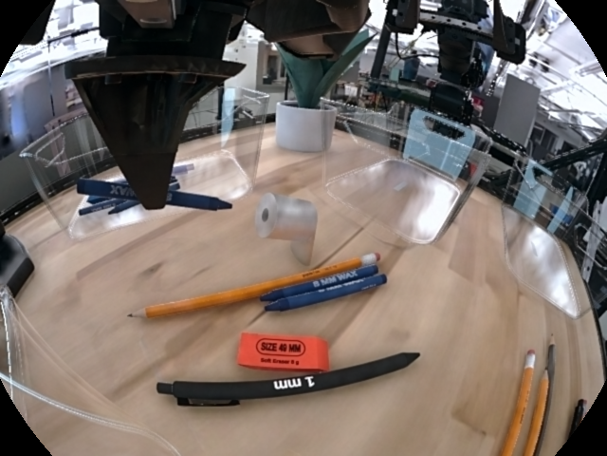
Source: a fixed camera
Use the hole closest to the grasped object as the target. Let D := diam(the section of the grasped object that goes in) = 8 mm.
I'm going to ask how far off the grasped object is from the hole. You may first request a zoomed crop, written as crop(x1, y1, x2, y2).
crop(190, 130, 300, 240)
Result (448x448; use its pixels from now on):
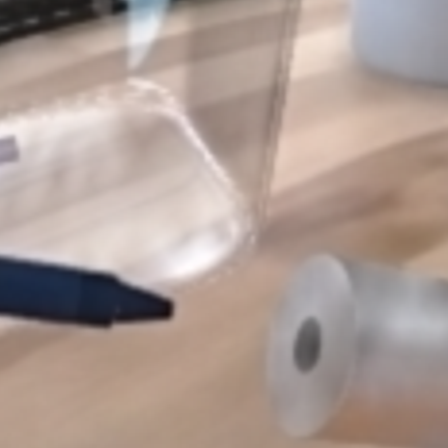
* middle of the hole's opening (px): [307, 345]
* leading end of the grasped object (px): [172, 310]
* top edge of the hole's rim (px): [312, 316]
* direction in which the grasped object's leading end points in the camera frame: [0.78, 0.09, 0.62]
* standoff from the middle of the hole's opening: 22.7 mm
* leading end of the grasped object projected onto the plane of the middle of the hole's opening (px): [310, 332]
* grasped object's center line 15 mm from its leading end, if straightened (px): [71, 294]
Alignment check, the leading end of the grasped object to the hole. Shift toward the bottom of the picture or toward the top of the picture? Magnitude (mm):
2.0 mm down
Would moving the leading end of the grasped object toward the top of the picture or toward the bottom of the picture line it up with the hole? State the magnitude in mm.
2.0 mm down
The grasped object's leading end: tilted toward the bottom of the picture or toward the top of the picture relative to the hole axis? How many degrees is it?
1° up
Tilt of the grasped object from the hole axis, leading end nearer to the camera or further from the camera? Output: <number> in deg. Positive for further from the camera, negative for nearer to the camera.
1
